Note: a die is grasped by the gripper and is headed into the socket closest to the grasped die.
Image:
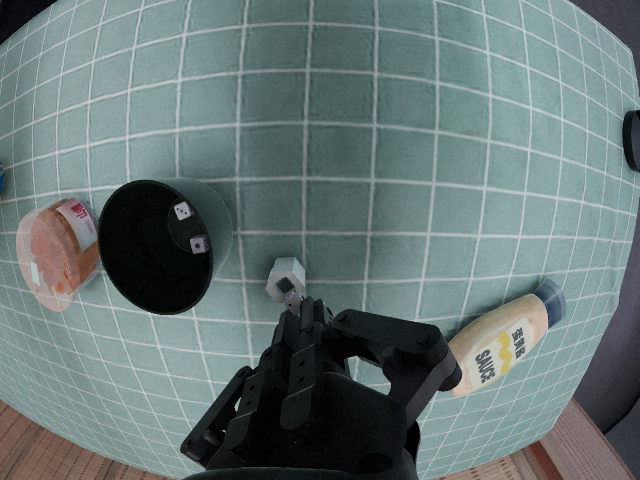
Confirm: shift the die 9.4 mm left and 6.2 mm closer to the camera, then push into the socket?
No. Swing the die's tail end 4.4° right and 4.6° farther from the camera, pivoting on its leading end. Then make that move, and push it straight in.
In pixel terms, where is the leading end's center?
(297,299)
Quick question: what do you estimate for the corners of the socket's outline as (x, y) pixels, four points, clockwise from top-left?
(271,285), (286,275), (297,289), (282,298)
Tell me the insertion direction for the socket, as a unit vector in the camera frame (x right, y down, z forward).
[-0.03, -0.27, 0.96]
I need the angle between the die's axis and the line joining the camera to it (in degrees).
23.8°
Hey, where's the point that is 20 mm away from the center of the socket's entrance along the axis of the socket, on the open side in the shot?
(281,302)
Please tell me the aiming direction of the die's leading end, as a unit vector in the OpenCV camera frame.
[0.03, -0.19, 0.98]
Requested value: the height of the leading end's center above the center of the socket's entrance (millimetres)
2.2 mm
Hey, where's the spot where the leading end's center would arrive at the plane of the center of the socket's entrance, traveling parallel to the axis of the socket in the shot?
(297,297)
